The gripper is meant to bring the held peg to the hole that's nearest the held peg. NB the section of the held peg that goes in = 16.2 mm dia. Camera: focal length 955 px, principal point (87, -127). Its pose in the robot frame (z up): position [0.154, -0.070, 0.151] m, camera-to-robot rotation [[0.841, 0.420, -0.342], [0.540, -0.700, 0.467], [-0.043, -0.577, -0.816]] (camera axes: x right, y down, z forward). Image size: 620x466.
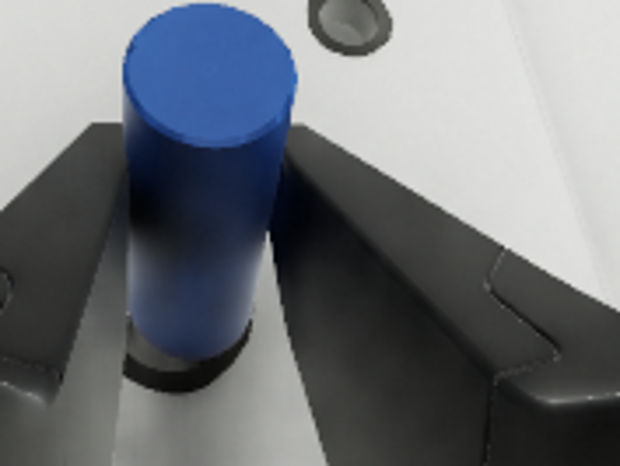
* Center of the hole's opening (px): (169, 298)
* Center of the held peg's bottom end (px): (188, 295)
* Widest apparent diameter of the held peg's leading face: 131 px
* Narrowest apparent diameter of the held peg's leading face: 123 px
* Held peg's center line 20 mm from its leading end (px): (195, 220)
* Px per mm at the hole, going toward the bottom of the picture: 8.2
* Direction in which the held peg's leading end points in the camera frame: [0.04, 0.73, 0.68]

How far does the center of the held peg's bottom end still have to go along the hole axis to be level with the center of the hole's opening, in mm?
Can't tell exactly from nearly end-on: about 0 to 11 mm. A look from the side would help.
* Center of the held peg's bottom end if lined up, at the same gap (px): (170, 294)
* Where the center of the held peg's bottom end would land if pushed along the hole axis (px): (188, 299)

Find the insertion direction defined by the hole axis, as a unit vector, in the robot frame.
[0.00, 0.00, -1.00]

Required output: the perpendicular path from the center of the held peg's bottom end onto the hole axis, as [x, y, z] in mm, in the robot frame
[-2.1, -1.2, 0.0]

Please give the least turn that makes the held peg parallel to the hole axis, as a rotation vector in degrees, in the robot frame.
[10, 6, 0]

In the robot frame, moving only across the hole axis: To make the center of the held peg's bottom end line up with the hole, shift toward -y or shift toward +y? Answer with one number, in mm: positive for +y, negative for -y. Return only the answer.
-1

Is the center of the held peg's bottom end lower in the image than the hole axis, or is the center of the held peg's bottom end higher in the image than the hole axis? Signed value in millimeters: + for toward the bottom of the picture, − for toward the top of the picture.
0

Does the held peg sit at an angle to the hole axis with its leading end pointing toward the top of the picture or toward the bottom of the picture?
Down

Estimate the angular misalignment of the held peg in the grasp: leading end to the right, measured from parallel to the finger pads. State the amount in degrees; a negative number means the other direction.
1

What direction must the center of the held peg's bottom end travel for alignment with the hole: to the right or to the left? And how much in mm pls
2 mm left
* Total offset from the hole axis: 2 mm
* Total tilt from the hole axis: 12°
